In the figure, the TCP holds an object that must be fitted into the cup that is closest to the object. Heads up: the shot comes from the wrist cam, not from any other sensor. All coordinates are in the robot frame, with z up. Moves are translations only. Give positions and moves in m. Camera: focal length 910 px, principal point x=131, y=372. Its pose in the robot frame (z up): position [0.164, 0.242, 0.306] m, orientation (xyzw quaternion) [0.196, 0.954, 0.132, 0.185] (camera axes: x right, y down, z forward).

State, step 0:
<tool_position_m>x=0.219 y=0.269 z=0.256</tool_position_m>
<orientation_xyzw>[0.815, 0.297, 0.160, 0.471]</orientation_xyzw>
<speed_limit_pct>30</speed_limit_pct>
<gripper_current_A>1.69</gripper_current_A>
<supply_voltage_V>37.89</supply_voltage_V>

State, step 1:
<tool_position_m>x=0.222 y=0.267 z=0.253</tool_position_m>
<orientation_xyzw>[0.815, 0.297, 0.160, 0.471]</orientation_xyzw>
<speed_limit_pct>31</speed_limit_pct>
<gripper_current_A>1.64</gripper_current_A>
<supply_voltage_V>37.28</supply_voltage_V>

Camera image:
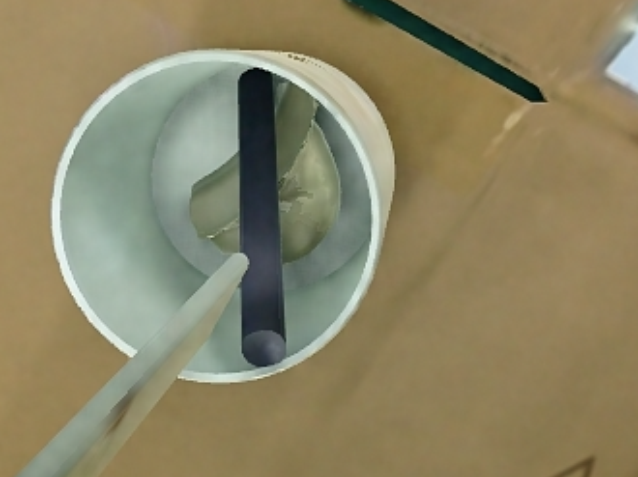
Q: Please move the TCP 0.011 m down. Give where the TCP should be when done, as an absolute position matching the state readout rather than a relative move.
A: x=0.222 y=0.267 z=0.242
